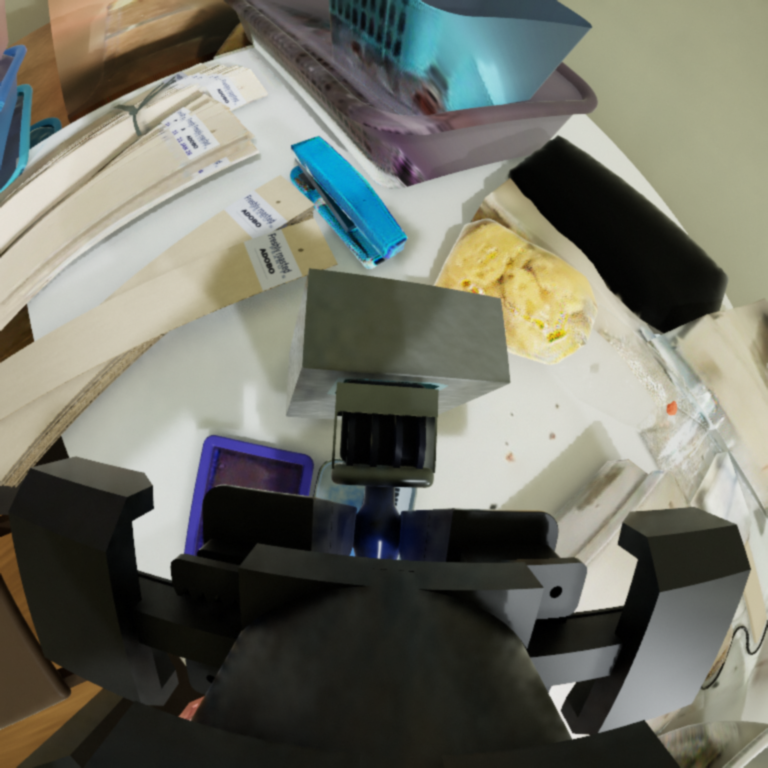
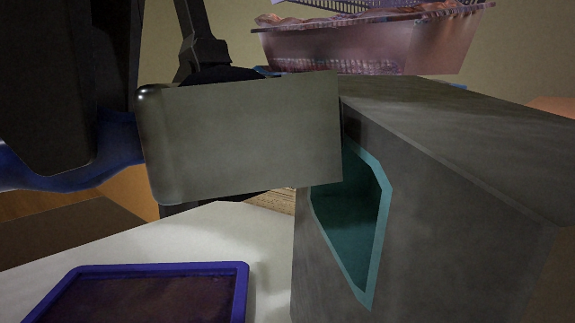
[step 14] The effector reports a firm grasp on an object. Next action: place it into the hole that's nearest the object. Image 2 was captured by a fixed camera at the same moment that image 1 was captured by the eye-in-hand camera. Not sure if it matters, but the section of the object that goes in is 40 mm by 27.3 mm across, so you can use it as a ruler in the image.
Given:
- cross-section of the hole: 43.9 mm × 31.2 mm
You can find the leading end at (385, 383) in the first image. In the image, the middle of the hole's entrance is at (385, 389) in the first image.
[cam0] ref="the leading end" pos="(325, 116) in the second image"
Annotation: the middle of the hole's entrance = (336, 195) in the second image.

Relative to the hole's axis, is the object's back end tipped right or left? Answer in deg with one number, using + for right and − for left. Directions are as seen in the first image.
-3
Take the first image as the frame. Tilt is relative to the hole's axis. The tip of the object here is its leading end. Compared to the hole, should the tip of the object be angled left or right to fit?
Left.
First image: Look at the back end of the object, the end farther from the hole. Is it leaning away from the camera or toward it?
Away
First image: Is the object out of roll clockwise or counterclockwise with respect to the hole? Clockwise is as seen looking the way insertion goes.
Counterclockwise
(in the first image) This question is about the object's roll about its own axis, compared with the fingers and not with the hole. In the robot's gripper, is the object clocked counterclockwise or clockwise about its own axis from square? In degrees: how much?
Clockwise, 6°
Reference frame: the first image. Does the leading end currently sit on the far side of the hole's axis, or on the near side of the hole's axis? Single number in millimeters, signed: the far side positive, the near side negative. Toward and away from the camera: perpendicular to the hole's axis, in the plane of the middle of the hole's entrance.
-21.3
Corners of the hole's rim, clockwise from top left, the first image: (346, 377), (442, 384), (416, 399), (333, 394)
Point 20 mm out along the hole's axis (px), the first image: (385, 432)
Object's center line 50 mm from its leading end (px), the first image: (379, 503)
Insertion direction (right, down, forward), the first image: [-0.01, -0.97, 0.26]
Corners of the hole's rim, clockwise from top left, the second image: (315, 117), (383, 178), (363, 301), (309, 204)
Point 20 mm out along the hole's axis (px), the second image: (262, 201)
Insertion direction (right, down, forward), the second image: [0.97, -0.06, 0.22]
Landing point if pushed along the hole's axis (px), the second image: (334, 115)
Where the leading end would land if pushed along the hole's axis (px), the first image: (385, 377)
